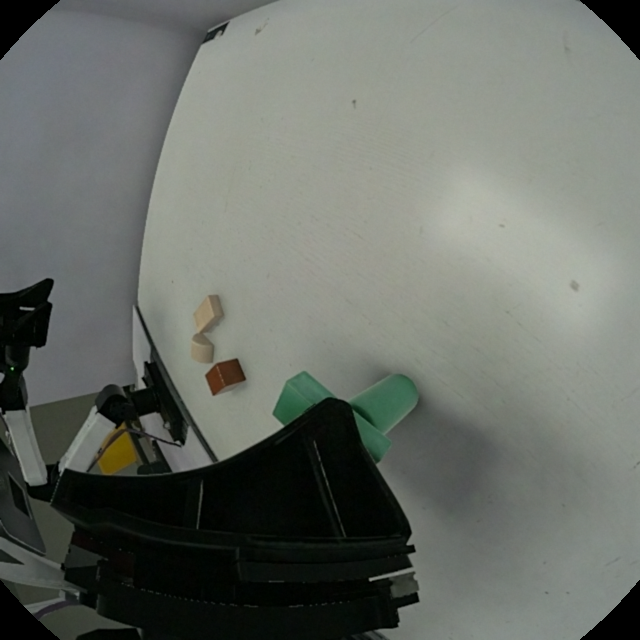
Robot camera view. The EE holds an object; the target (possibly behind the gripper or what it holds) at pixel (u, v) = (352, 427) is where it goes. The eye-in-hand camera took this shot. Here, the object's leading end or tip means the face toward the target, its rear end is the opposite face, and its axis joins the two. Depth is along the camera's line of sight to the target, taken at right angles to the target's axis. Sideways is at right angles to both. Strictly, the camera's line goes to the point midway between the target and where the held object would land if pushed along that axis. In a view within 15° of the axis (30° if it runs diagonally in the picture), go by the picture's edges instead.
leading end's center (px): [336, 421]
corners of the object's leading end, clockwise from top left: [305, 368], [394, 441], [366, 468], [288, 402]
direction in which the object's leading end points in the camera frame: [0.57, -0.24, 0.79]

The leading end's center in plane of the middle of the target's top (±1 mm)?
no
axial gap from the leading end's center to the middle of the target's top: 9.5 mm
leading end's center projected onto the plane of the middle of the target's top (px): [346, 414]

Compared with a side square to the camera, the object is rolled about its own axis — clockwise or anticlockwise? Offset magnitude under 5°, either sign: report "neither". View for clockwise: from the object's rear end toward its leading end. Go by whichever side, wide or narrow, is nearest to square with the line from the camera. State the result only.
anticlockwise

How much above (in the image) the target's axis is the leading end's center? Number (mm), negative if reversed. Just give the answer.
8.1

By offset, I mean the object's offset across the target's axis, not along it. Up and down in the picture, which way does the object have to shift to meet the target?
Down

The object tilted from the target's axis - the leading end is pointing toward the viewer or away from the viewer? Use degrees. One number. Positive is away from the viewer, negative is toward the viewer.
0

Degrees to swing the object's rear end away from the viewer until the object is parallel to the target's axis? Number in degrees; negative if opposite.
0

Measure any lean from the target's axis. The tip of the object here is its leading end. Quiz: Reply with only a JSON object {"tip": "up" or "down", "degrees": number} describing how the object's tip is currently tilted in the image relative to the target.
{"tip": "up", "degrees": 8}
